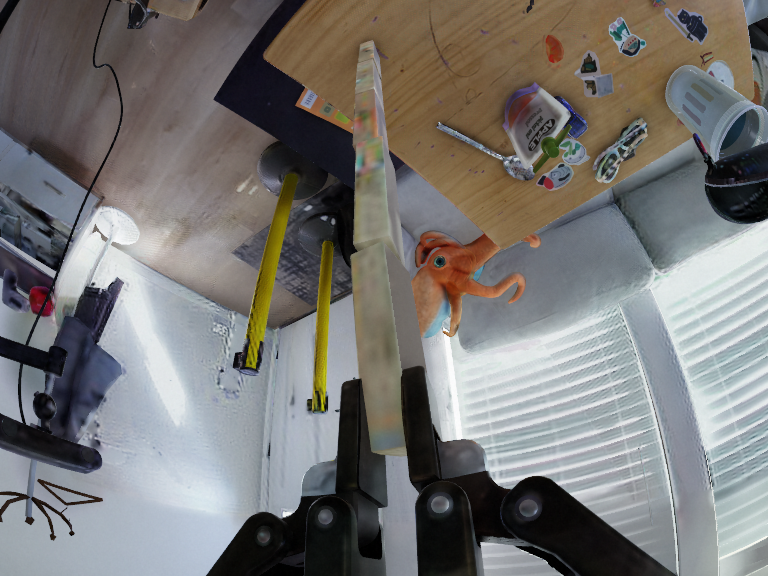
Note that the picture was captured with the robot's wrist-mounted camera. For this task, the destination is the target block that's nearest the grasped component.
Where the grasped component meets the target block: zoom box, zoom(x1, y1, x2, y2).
zoom(200, 90, 540, 430)
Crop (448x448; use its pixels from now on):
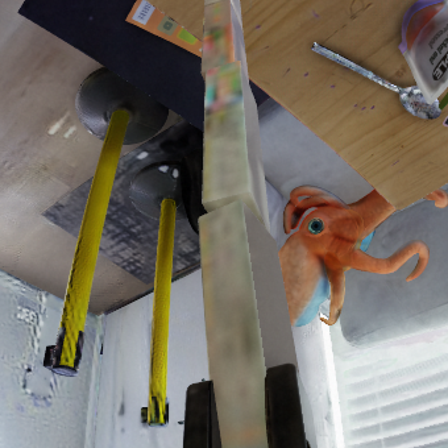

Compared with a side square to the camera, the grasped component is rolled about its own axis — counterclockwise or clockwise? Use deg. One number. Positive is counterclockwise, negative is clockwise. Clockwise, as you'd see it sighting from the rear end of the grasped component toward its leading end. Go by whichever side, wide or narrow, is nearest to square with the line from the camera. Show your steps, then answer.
Across its leading end, its midline runs from (218, 237) to (260, 220)
Square to the camera, that would run from (215, 232) to (262, 226)
So it's rolled about 24° counterclockwise
Answer: 24

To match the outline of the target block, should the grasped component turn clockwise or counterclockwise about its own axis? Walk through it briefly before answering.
Across its leading end, its midline runs from (218, 237) to (260, 220)
Matched to the target block, that would run from (216, 235) to (261, 222)
So it's rolled about 10° counterclockwise
Answer: Clockwise

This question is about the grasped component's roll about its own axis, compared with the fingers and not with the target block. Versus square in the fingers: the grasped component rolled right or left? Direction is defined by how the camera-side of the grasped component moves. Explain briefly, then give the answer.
Across its leading end, its midline runs from (218, 237) to (260, 220)
Square in the fingers, that would run from (216, 235) to (261, 223)
So it's rolled about 11° left
Answer: Left

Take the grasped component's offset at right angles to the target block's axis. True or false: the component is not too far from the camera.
False

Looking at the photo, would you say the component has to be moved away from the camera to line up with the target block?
No

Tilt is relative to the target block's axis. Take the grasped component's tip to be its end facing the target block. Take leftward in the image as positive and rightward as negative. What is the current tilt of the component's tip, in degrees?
3°

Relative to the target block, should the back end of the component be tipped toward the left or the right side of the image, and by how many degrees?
Toward the left side, 3 degrees
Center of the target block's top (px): (238, 222)
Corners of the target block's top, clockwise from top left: (200, 203), (249, 190), (272, 240), (228, 250)
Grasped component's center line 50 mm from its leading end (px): (256, 381)
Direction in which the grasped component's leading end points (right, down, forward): [-0.10, -0.82, 0.57]

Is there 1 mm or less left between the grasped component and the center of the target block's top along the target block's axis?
Yes
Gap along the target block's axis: 0.9 mm
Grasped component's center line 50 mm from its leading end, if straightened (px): (246, 382)
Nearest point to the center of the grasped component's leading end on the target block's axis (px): (238, 225)
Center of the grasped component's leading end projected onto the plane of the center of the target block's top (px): (238, 227)
